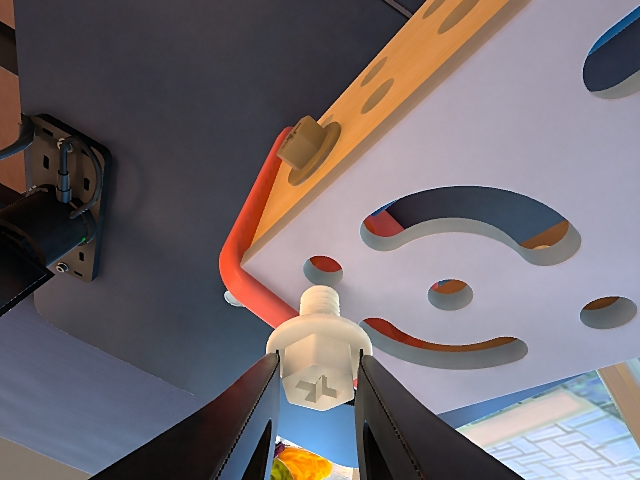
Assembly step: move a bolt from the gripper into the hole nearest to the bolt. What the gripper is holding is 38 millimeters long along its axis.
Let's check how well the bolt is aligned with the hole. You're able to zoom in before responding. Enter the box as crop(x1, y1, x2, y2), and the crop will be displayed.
crop(210, 200, 420, 410)
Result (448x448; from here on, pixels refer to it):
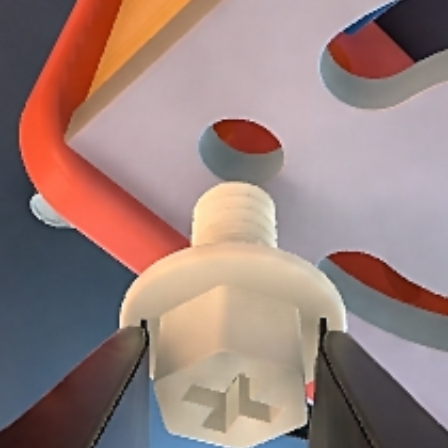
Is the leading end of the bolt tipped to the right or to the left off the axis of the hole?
left
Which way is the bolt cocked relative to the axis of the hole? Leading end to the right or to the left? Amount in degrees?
left, 10.2 degrees
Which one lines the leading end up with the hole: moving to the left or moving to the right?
left
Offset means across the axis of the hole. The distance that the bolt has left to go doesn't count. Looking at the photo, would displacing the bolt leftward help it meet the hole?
Yes
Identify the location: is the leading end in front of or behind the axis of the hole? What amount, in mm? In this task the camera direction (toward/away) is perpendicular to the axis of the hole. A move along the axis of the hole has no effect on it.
behind, 7 mm
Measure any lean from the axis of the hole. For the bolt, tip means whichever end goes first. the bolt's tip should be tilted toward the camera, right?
yes
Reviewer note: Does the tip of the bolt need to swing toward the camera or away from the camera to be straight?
The tip needs to swing 4.9° toward the camera.
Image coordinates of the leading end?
(236, 204)
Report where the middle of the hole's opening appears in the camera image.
(240, 153)
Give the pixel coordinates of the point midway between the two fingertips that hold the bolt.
(230, 365)
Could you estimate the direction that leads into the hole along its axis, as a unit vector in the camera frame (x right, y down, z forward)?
[0.20, -0.57, 0.80]
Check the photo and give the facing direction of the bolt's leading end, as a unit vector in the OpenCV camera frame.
[0.01, -0.54, 0.84]
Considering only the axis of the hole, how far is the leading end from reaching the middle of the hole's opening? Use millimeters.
6 mm
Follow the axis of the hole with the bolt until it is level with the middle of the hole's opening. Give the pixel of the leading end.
(242, 183)
